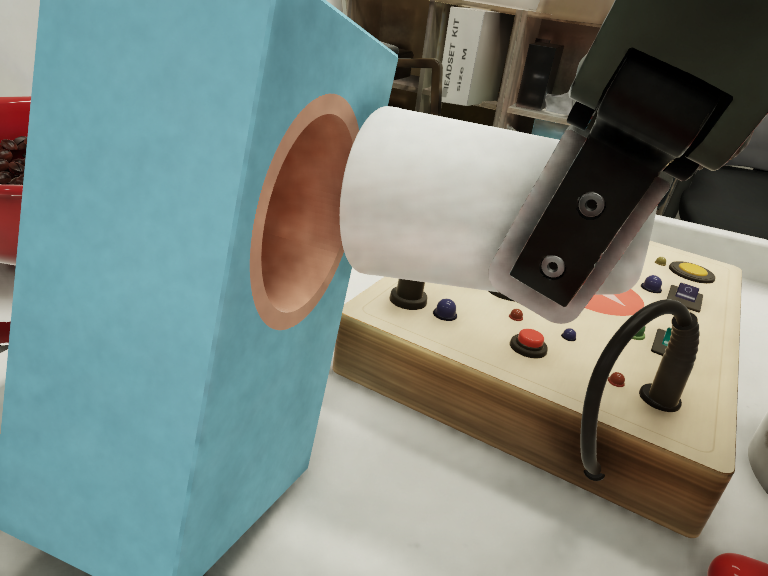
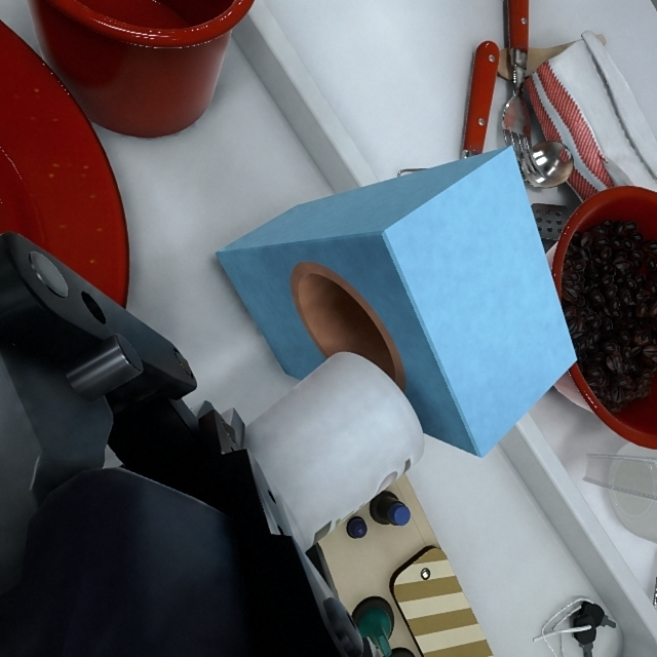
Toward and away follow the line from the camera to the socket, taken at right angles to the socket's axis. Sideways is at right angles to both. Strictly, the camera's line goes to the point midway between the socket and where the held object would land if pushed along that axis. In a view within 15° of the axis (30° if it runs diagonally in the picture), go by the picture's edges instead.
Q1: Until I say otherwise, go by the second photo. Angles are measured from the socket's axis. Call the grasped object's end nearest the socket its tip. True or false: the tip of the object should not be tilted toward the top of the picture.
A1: False
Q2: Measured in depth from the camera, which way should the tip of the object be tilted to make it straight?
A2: Toward the camera
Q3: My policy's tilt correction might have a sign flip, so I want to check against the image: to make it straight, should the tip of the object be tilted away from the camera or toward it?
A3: The tip should be tilted toward the camera.
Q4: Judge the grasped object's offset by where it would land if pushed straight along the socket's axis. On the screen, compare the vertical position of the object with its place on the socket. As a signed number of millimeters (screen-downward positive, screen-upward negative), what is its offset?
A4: +25.7 mm
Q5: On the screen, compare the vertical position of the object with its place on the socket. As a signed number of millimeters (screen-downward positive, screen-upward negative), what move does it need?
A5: -25.7 mm
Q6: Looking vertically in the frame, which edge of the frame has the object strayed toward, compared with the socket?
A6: The bottom edge
